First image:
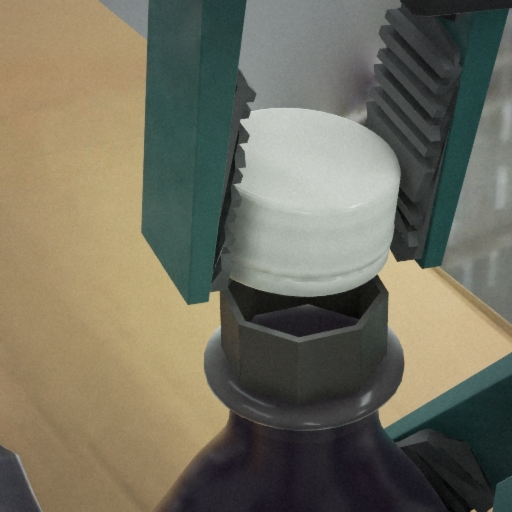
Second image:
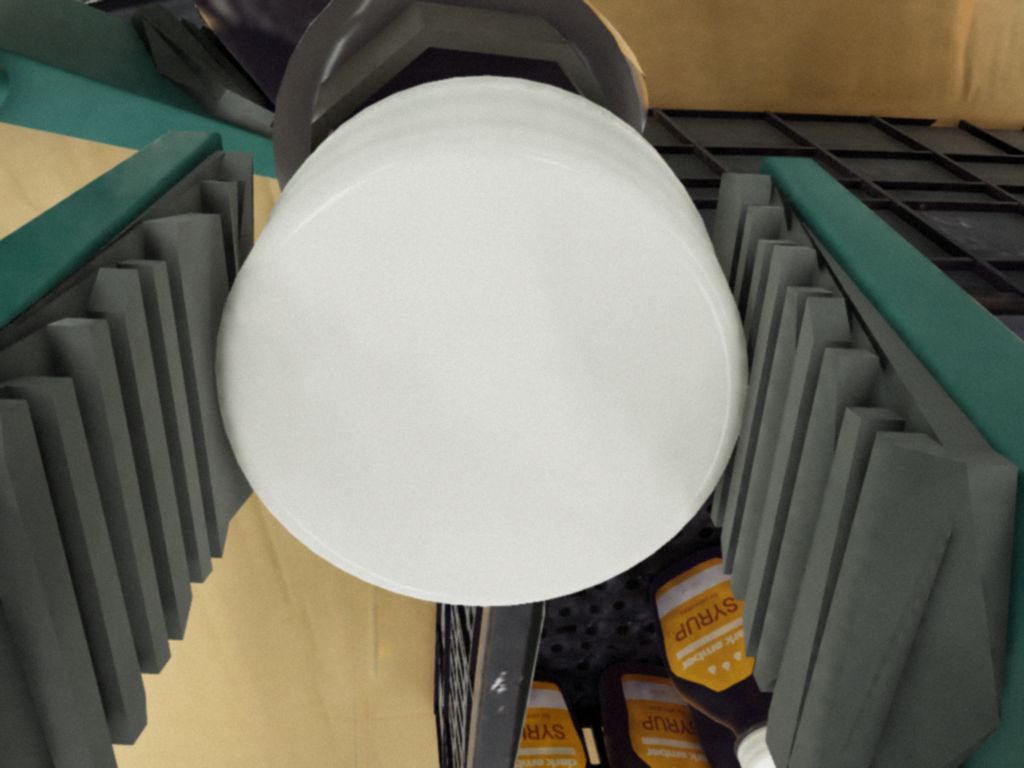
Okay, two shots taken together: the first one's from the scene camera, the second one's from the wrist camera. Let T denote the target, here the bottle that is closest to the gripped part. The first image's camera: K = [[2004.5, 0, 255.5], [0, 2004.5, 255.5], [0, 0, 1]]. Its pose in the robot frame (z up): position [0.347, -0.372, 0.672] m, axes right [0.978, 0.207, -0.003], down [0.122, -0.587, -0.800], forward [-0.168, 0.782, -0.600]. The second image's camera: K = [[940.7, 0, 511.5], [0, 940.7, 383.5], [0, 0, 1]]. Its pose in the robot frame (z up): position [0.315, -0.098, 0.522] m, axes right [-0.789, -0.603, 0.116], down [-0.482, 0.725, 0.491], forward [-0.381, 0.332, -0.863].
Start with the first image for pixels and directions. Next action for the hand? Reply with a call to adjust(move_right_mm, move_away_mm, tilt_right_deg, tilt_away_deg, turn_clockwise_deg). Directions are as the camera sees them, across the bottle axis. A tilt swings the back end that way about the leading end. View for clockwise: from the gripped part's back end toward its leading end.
adjust(2.4, -4.7, -6, -3, 0)
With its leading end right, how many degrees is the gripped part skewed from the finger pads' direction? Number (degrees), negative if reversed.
1
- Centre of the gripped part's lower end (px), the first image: (291, 240)
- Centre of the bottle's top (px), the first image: (303, 288)
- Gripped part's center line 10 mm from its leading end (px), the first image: (297, 195)
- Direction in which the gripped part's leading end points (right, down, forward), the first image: [-0.10, 0.82, 0.56]
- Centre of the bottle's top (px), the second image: (479, 208)
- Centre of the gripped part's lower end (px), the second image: (487, 298)
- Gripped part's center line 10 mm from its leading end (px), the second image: (485, 352)
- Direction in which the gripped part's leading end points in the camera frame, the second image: [0.00, -0.49, 0.87]
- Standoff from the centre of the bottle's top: 0.0077 m
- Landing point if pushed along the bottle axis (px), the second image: (479, 263)
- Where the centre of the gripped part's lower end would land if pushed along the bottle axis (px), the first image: (290, 273)
